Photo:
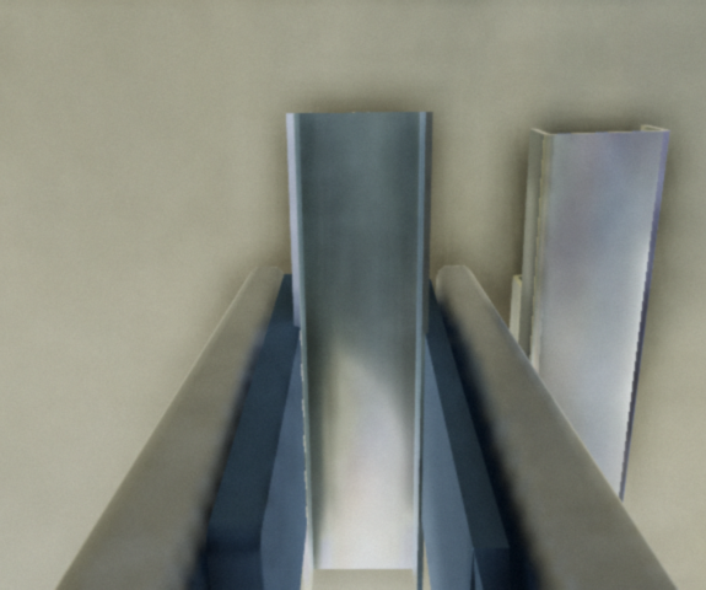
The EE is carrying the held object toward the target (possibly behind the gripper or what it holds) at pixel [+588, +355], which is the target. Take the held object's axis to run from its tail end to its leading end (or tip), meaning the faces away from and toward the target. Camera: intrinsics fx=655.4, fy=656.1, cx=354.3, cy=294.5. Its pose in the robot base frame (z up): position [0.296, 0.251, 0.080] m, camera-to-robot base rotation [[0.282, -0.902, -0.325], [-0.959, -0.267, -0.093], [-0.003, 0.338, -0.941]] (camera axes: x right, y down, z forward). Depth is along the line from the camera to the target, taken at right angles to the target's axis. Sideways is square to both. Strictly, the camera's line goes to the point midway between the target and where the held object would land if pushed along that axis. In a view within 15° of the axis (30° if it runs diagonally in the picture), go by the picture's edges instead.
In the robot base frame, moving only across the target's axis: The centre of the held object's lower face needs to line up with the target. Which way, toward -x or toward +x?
+x
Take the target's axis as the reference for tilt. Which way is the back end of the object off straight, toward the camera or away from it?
Toward the camera, by 4°.
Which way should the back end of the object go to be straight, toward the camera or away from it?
Away from the camera, by 4°.
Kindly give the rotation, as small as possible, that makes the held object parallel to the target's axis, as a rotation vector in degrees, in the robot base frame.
[1, -4, 0]
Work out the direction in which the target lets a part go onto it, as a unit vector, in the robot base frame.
[0.00, 0.00, -1.00]
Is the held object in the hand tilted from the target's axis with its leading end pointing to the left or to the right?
left
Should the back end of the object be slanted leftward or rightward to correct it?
It should be slanted leftward.
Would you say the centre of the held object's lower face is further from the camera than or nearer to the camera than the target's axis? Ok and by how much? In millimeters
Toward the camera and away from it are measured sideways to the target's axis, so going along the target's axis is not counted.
11 mm nearer
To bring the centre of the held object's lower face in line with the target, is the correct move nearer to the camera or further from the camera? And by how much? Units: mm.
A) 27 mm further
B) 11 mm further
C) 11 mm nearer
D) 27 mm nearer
B
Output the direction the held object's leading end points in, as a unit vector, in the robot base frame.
[-0.07, -0.02, -1.00]
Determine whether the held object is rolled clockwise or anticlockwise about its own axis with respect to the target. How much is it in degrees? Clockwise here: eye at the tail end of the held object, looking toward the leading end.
1° clockwise
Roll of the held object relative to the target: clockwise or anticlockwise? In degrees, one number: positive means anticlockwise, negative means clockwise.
-1
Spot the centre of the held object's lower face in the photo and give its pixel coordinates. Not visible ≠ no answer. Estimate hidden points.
[361, 361]
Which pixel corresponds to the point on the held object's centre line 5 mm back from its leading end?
[361, 380]
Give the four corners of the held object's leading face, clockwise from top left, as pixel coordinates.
[293, 113], [425, 111], [417, 564], [308, 565]
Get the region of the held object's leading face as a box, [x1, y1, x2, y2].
[293, 111, 425, 565]
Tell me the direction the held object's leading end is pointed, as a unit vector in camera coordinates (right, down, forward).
[0.00, -0.27, 0.96]
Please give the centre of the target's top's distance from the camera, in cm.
7.8 cm
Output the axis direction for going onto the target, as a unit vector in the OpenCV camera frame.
[0.00, -0.34, 0.94]
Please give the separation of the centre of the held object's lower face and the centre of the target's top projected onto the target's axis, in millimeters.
4
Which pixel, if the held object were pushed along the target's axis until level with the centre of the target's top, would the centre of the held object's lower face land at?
[361, 345]
